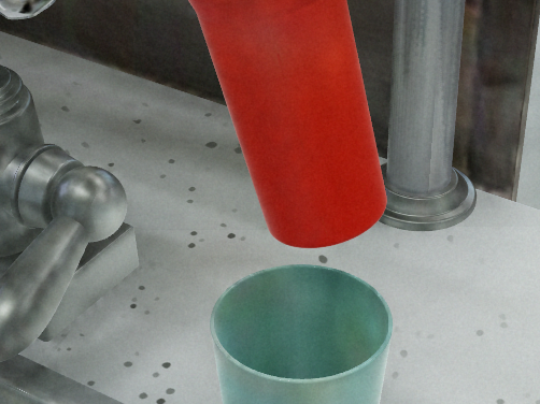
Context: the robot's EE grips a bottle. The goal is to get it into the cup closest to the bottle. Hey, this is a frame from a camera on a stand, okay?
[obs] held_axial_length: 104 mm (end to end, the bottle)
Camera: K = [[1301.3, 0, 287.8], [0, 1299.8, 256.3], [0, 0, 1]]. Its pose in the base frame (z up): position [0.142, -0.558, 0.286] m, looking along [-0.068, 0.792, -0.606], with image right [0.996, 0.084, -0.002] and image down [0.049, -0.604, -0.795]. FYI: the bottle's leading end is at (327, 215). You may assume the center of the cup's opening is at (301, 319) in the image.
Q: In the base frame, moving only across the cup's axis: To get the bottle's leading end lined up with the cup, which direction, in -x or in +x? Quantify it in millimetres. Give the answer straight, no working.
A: 6.1 mm -x

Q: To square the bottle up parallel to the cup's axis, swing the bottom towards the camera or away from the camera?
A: away

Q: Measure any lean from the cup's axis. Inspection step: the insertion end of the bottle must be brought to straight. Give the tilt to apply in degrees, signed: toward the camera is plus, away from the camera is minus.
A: -3°

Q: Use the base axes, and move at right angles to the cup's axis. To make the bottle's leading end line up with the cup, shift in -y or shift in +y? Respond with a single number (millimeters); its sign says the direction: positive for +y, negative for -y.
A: -7.0

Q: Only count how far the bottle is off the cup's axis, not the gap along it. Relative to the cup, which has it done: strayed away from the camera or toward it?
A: away

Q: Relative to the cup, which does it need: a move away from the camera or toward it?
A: toward

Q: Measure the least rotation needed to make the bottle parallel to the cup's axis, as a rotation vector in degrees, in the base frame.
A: [3, 14, 0]

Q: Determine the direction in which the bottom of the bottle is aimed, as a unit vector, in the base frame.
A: [0.24, -0.04, -0.97]

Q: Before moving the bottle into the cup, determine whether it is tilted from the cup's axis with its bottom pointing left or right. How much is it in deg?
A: 14° right

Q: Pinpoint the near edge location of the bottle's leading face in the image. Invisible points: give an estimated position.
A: (327, 249)

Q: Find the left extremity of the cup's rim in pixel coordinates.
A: (214, 318)

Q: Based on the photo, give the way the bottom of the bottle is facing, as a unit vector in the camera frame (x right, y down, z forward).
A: [0.24, 0.81, 0.54]

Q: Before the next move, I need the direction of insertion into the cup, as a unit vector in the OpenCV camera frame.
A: [0.00, 0.80, 0.61]

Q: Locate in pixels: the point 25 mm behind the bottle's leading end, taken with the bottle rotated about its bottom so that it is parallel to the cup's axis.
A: (329, 132)

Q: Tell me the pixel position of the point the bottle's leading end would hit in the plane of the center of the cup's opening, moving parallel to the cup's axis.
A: (326, 304)

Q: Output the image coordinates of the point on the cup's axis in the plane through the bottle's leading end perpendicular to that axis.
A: (301, 230)

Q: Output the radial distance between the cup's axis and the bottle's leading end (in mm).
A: 9.3

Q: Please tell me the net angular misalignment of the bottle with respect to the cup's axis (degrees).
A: 14
